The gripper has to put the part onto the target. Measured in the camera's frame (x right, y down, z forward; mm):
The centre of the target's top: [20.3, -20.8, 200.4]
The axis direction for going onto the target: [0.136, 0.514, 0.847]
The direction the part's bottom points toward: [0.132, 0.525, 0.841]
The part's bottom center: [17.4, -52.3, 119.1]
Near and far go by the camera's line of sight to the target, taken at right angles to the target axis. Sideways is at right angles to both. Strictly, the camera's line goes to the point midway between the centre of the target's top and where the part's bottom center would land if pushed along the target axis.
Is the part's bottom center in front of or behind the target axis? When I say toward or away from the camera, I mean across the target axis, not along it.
In front
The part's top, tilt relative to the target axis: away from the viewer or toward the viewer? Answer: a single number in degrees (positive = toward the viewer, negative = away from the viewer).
-1
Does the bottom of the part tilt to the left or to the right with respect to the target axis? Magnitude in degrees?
0°
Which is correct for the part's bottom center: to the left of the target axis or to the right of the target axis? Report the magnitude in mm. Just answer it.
Right, 9.1 mm
